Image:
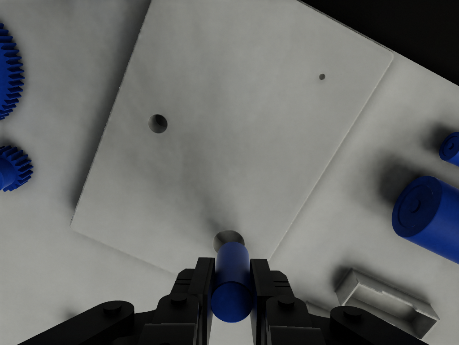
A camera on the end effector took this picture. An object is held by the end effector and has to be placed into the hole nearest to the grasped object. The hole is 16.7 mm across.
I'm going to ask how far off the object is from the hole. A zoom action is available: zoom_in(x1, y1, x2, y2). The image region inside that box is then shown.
zoom_in(150, 135, 360, 345)
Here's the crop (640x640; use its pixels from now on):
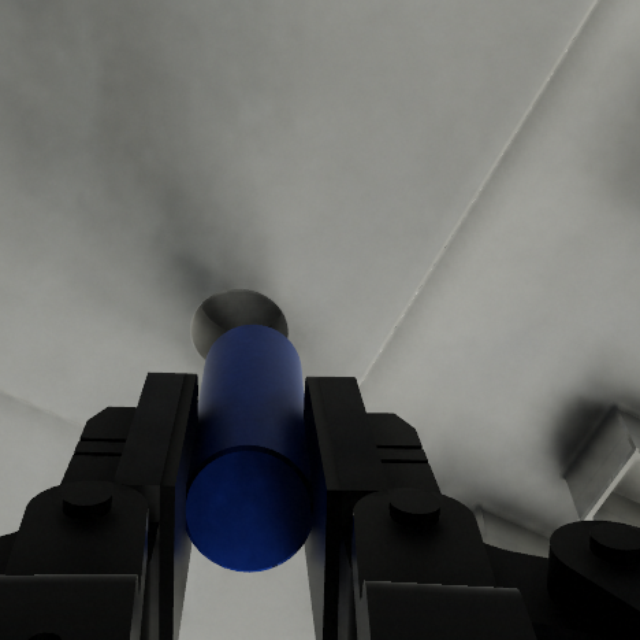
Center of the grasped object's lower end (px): [252, 371]
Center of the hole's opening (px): [239, 332]
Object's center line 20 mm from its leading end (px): [251, 417]
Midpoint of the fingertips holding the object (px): [249, 464]
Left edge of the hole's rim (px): [191, 327]
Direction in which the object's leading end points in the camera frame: [0.02, -0.11, 0.99]
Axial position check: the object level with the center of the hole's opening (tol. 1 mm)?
No
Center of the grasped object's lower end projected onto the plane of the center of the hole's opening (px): [255, 333]
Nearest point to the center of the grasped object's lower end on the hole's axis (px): [235, 369]
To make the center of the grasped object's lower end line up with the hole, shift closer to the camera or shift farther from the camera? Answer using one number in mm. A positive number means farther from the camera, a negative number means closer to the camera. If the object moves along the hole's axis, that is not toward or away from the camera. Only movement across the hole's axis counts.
0.0
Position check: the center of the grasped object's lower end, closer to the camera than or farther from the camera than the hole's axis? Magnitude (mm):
0.0 mm
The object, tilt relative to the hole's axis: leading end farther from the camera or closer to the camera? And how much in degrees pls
14 degrees farther
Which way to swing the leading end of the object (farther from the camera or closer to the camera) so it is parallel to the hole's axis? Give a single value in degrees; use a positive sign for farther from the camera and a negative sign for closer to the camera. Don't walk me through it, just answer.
-14
